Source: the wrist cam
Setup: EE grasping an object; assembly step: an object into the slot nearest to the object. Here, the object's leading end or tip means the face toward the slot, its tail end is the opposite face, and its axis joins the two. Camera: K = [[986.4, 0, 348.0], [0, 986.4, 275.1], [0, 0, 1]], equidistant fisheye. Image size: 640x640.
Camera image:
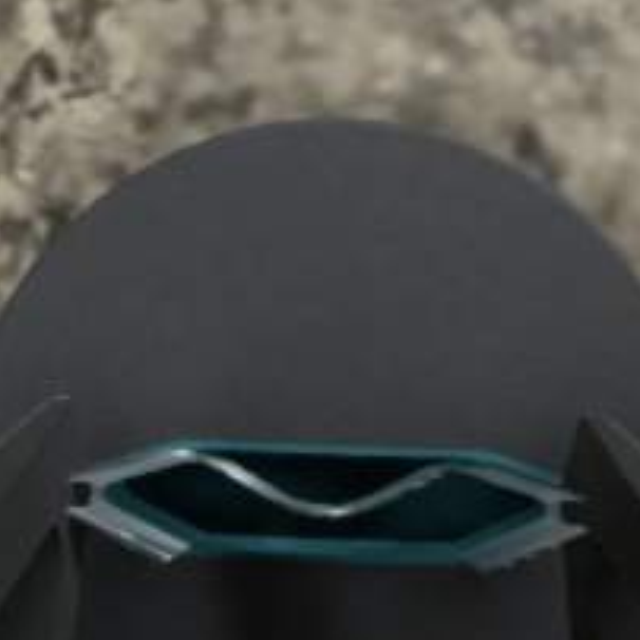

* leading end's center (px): (324, 508)

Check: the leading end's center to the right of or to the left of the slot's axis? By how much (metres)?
left, 0.0015 m

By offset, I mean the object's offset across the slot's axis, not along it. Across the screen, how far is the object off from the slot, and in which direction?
1.5 mm to the left

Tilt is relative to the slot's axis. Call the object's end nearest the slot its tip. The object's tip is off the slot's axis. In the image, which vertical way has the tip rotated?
Down

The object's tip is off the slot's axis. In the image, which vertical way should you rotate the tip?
Up
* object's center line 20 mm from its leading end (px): (326, 513)
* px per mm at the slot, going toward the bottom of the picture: 7.3

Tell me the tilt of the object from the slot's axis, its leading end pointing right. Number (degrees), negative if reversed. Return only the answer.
0.9

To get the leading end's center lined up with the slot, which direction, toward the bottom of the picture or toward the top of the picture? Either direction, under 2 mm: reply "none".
none
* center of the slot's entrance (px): (335, 504)
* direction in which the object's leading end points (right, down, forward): [-0.03, 0.21, 0.98]

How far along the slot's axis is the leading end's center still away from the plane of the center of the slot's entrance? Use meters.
Unclear from nearly end-on: about 0.0000 to 0.0040 m. A side view would help.
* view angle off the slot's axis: 7.6°
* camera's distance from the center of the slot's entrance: 13.3 cm
